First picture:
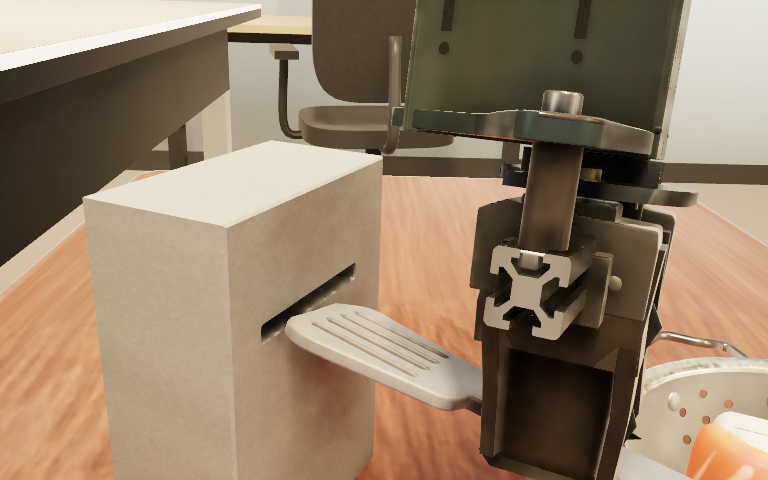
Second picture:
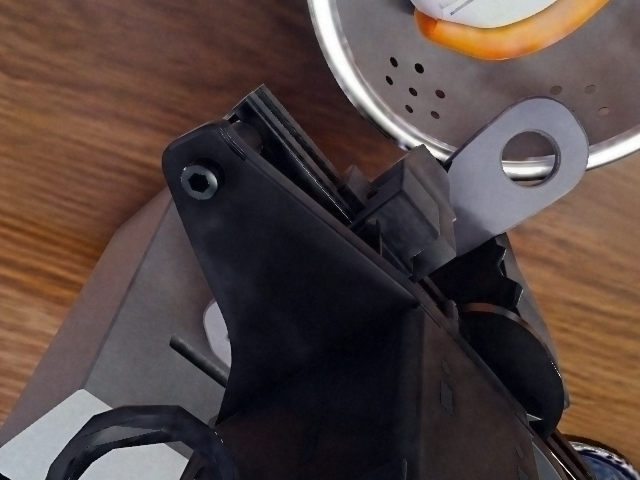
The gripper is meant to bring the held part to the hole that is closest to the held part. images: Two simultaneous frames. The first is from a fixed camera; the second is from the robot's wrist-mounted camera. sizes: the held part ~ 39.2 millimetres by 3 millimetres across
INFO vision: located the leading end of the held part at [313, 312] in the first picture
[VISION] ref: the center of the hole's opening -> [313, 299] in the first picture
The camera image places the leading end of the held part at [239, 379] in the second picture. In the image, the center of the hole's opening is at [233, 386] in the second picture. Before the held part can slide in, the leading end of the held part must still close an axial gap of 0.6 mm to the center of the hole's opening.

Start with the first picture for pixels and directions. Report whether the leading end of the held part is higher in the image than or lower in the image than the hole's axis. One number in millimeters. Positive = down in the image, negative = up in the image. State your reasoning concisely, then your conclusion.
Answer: Leading end at [313, 312], hole at [313, 299]
Gap along the axis ≈ 0.6 mm
Pushed straight in, it lands at [311, 311]
Its miss has a component of 12.6 px down in the image
Scale that way ≈ 4.47 px/mm
Offset = 12.6 / 4.47 = 2.8 mm
Answer: 2.8
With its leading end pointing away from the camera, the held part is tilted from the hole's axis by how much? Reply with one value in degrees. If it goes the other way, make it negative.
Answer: -4
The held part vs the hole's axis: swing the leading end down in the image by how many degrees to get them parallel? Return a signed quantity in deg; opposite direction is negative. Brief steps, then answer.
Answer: Leading end at [313, 312]
50 mm back along its center line: [517, 417]
If it were straight, that would be at [531, 366]
The difference has a component of 53.4 px down in the image
At about 5.09 px/mm, that's 53.4 / 5.09 = 10.5 mm
Its back end leans asin(10.5 / 50) = 12° that way, so its leading end points up in the image
Answer: 12
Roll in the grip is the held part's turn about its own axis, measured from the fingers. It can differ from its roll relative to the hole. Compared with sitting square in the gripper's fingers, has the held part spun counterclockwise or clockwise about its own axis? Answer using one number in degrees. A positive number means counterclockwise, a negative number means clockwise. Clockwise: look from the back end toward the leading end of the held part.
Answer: -5
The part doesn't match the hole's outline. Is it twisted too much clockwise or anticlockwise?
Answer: clockwise
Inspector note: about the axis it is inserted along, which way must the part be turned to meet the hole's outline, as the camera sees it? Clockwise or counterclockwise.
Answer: counterclockwise
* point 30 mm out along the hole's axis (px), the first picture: [437, 329]
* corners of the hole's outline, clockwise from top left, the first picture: [260, 325], [355, 261], [355, 278], [261, 346]
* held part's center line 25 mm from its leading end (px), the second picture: [316, 320]
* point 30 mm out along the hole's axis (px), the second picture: [325, 327]
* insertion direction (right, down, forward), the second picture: [-0.75, 0.54, 0.38]
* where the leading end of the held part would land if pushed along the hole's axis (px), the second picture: [237, 380]
